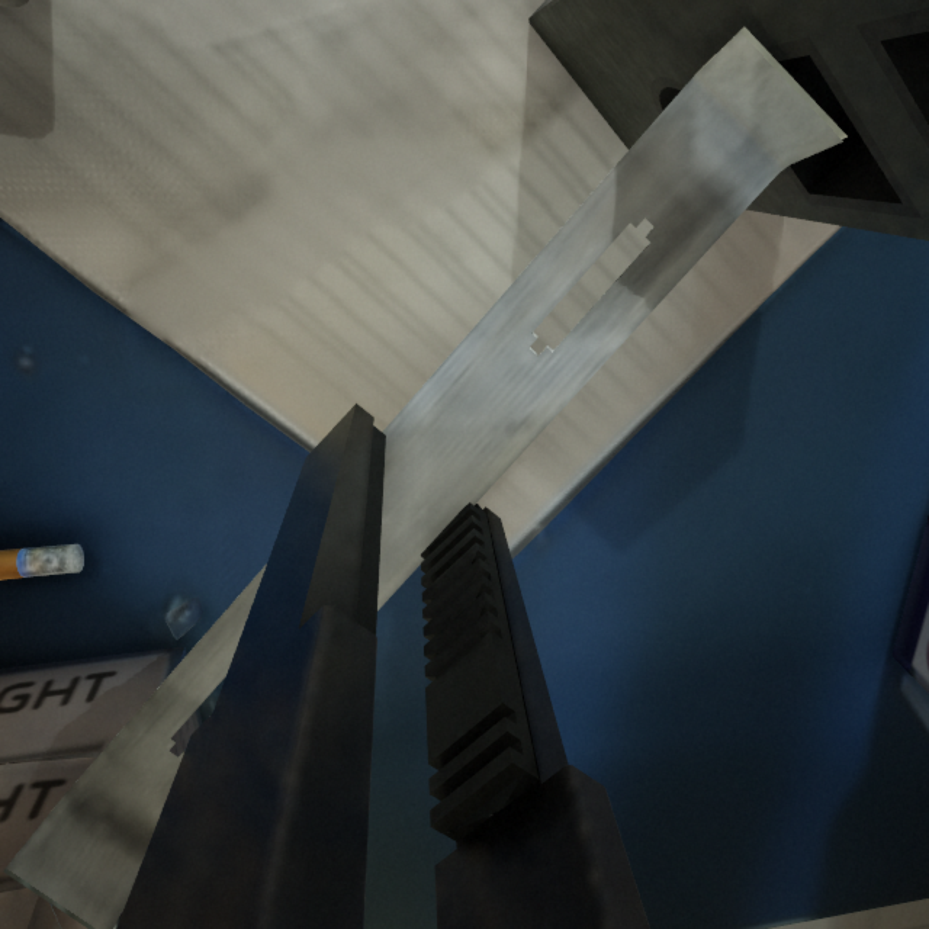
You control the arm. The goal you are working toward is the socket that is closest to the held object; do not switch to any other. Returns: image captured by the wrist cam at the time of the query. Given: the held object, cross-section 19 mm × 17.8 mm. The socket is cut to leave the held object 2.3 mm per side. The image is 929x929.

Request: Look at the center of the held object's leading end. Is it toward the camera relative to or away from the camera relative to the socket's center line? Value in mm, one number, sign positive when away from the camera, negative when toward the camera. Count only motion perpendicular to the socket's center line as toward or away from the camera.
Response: -1.8
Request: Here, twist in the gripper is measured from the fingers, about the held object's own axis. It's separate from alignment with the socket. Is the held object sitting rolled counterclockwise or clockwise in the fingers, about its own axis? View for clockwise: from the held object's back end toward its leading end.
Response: Counterclockwise
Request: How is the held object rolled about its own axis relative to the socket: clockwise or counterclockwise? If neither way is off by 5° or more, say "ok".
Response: Counterclockwise
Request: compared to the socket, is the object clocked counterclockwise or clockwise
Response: counterclockwise
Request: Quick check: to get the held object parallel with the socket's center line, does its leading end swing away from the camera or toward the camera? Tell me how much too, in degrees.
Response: 4° toward
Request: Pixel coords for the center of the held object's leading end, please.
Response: (766, 102)
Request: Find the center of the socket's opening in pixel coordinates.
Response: (809, 134)
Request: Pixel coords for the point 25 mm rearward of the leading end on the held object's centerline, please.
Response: (639, 244)
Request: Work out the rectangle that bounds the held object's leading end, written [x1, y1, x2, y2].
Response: [696, 26, 848, 164]
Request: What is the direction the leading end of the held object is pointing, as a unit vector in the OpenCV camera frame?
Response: [0.66, -0.74, -0.14]
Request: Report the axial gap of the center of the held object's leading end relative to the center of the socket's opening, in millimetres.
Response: 1.9
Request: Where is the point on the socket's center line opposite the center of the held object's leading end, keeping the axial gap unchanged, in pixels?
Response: (798, 144)
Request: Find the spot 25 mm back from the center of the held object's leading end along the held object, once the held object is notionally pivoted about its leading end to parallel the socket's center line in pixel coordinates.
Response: (628, 236)
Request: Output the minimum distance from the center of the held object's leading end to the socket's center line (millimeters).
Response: 7.4
